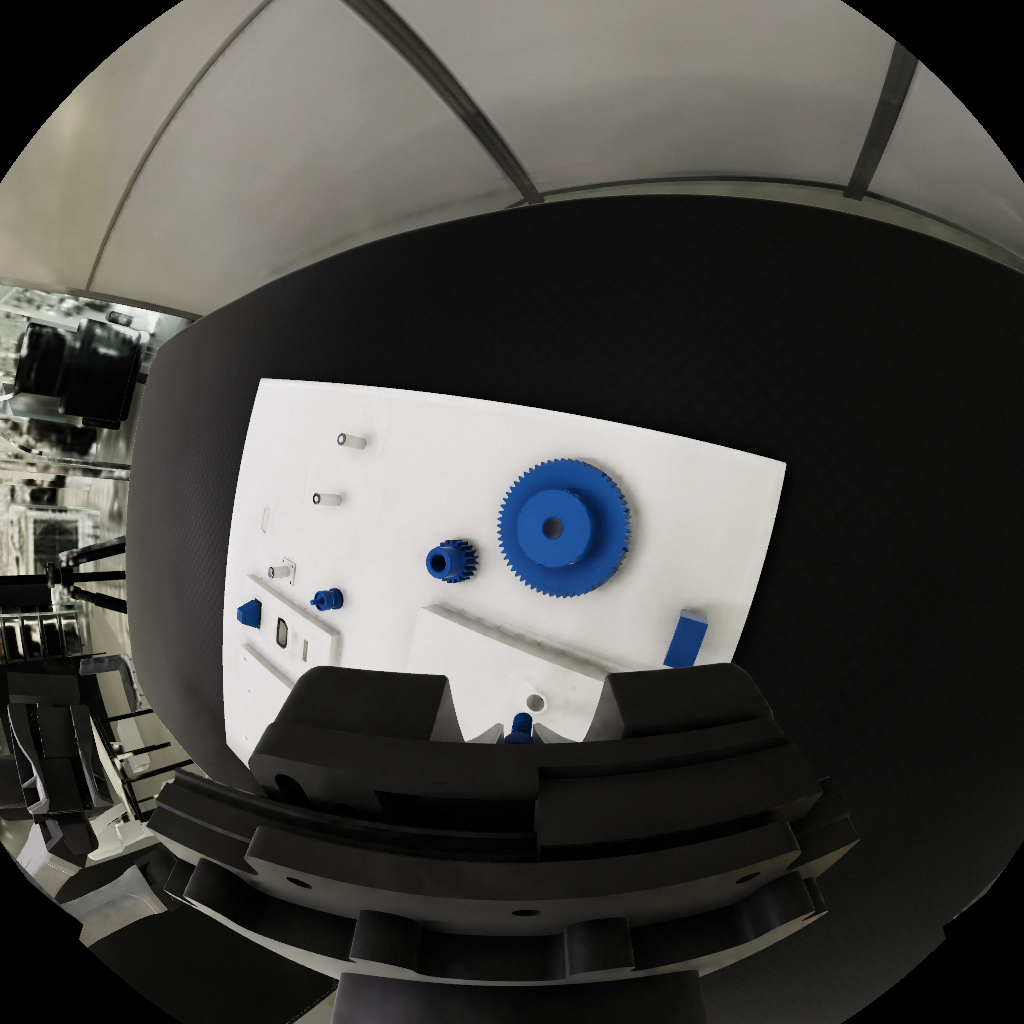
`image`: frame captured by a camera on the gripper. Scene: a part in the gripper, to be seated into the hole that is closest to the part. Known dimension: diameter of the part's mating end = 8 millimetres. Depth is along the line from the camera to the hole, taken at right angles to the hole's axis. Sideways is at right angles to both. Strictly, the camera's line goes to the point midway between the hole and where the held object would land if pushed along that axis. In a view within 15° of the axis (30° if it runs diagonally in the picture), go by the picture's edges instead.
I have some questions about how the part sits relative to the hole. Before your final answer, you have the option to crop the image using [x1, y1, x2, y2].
[470, 670, 570, 770]
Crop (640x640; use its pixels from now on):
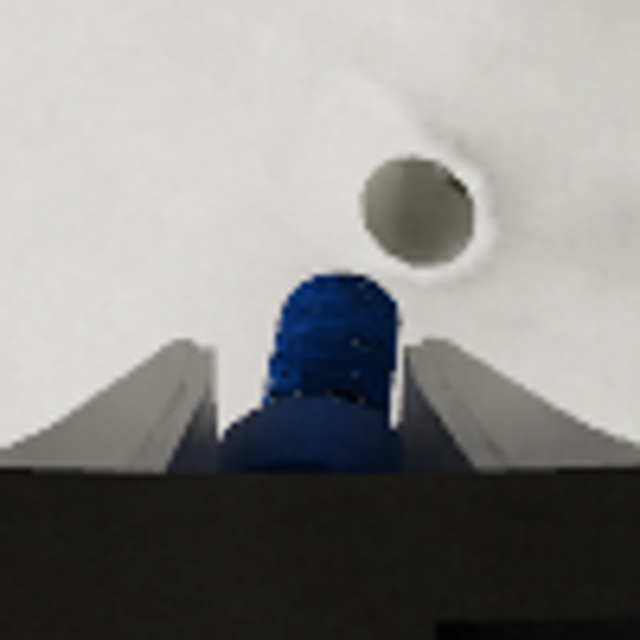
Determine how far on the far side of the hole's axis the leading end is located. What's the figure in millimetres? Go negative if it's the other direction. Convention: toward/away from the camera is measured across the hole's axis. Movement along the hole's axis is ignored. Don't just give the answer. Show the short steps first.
Leading end at (340, 318), hole at (417, 212)
Gap along the axis ≈ 18.9 mm
Pushed straight in, it lands at (441, 216)
Its miss has a component of 13.6 px nearer to the camera
Scale that way ≈ 11.61 px/mm
Offset = 13.6 / 11.61 = 1.2 mm
Final answer: -1.2
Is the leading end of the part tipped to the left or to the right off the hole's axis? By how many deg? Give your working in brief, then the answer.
Leading end at (340, 318)
10 mm back along its center line: (328, 393)
If it were straight, that would be at (279, 378)
The difference has a component of 45.1 px to the right
At about 15.45 px/mm, that's 45.1 / 15.45 = 2.9 mm
Its tail end leans asin(2.9 / 10) = 17° that way, so its leading end points to the left
Final answer: left, 17°
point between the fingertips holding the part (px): (298, 395)
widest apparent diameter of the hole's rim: 120 px
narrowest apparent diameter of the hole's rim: 102 px
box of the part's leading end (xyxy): [280, 267, 400, 367]
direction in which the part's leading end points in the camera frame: [0.10, -0.03, 0.99]
